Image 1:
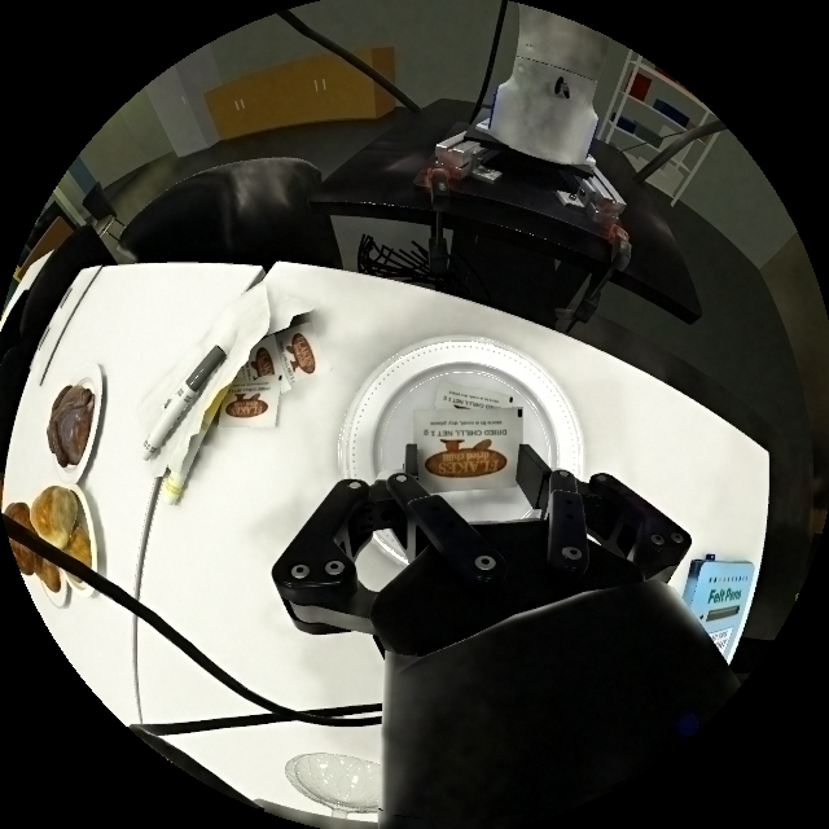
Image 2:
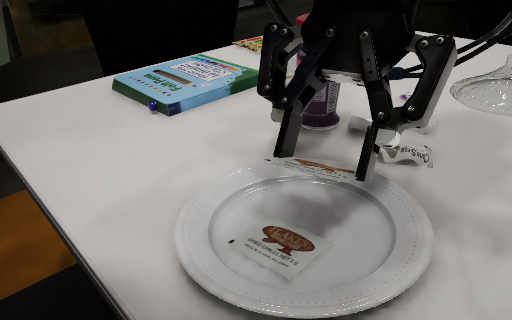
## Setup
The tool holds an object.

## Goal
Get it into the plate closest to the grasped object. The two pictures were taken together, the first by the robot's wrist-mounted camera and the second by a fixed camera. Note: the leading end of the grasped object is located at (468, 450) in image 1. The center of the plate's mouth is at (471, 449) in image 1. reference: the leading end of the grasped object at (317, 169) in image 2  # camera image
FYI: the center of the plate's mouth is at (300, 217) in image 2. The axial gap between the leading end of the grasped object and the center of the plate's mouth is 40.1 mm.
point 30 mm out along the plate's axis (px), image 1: (481, 440)
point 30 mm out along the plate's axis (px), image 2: (299, 183)
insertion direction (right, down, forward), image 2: [0.05, 0.88, 0.48]
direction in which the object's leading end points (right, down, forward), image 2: [-0.13, 0.97, 0.19]
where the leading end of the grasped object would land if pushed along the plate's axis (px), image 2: (316, 215)
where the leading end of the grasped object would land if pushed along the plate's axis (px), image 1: (458, 460)

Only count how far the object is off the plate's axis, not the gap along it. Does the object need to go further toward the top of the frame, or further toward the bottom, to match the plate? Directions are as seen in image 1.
Further toward the top

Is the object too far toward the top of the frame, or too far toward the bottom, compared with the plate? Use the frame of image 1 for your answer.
Too far toward the bottom

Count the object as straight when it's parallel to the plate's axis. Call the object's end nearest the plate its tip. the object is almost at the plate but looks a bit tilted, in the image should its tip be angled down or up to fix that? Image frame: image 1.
its tip should be angled down.

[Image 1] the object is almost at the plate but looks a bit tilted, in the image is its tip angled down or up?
its tip is angled up.

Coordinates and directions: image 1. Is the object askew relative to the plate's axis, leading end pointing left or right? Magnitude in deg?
0 degrees

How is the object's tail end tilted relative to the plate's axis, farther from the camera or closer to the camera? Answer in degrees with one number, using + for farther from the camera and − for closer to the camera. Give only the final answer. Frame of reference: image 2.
+19
